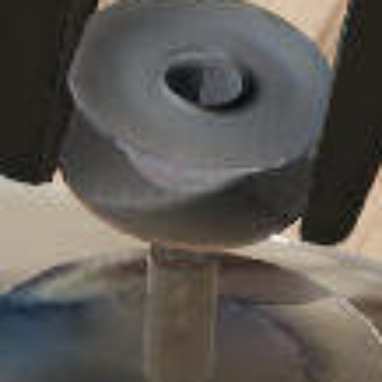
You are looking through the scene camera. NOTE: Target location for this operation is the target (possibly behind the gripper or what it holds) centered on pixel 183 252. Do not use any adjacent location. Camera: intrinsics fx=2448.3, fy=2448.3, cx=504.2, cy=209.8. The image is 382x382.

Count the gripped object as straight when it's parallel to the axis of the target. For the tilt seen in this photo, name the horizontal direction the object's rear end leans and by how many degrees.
Right, 6°
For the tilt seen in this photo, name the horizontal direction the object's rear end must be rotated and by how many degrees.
Left, 6°
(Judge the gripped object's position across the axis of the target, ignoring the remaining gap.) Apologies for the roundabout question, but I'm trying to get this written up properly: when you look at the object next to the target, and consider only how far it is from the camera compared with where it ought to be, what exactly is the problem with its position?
It's too far from the camera
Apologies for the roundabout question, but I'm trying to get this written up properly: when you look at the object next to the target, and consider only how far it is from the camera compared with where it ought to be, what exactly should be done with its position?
Move it closer to the camera
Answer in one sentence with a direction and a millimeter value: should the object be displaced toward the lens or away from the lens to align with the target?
It should be displaced 0.9 mm toward the lens.
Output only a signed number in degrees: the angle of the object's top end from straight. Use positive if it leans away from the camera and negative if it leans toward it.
-10
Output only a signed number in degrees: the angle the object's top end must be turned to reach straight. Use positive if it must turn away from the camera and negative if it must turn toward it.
10
